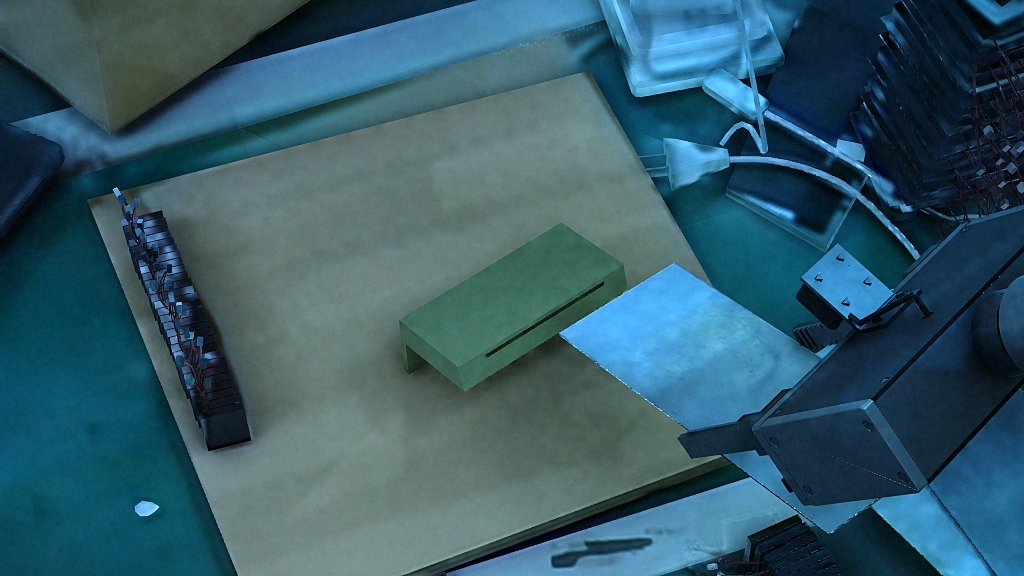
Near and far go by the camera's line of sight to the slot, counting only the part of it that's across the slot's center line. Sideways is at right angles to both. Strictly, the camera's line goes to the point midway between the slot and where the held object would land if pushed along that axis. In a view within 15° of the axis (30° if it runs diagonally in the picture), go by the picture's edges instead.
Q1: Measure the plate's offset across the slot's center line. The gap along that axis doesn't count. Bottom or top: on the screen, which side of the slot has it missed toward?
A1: top
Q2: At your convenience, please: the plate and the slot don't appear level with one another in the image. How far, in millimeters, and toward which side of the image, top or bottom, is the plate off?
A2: Toward the top, 31.3 mm
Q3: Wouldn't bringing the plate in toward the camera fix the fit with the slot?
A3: Yes
